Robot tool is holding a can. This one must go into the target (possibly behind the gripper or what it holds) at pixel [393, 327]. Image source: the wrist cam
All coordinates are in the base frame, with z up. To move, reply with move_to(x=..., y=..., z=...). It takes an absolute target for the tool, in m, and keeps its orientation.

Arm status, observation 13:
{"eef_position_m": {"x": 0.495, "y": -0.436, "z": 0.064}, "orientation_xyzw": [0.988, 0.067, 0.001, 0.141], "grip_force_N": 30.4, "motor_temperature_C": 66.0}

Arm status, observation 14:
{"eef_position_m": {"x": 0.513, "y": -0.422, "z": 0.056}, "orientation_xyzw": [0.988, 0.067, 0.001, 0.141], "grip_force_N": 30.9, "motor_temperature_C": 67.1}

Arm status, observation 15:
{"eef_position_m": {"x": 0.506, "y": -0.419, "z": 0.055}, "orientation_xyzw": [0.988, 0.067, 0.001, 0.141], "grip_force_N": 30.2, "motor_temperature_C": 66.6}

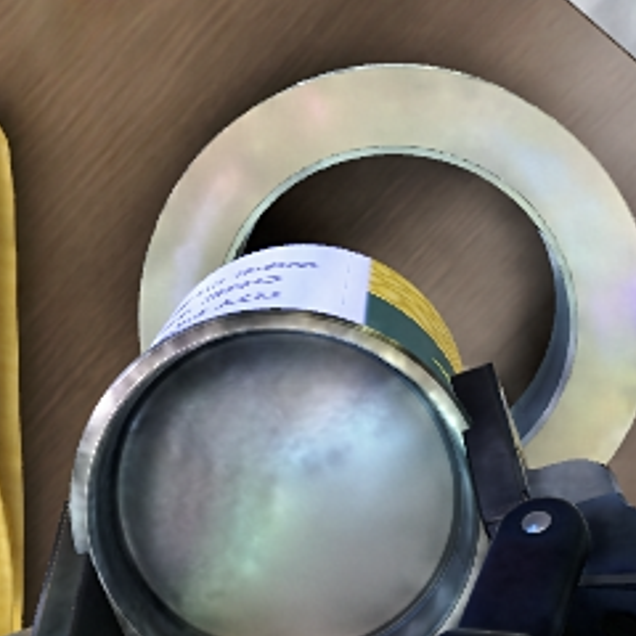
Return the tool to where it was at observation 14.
move_to(x=0.513, y=-0.422, z=0.056)
